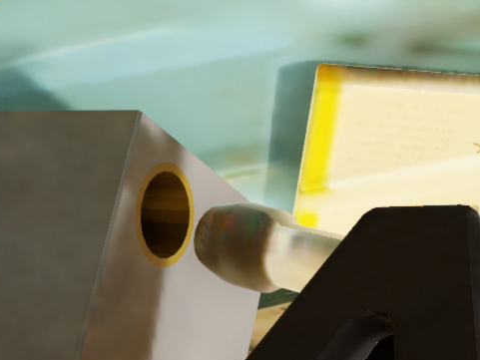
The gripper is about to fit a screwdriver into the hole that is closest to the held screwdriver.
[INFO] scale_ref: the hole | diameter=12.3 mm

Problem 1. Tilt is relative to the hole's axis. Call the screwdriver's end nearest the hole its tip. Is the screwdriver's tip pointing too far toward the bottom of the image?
No
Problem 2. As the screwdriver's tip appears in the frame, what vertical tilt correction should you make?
Tip tilted down
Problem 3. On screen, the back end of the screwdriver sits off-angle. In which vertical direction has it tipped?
Down
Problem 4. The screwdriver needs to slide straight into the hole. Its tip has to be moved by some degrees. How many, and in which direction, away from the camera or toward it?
16 degrees, toward the camera.
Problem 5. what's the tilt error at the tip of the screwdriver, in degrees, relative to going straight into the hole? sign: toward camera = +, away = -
-16°
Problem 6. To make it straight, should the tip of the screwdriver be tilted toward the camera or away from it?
The tip should be tilted 16° toward the camera.
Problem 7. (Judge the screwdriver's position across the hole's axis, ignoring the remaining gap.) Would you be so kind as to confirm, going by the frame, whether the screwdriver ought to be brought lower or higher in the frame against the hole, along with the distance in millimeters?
Higher, 3 mm
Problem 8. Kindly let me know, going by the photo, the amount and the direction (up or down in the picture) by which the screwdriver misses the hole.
Down, 3 mm
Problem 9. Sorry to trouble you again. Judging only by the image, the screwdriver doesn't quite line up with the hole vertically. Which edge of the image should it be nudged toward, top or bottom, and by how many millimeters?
Top, 3 mm
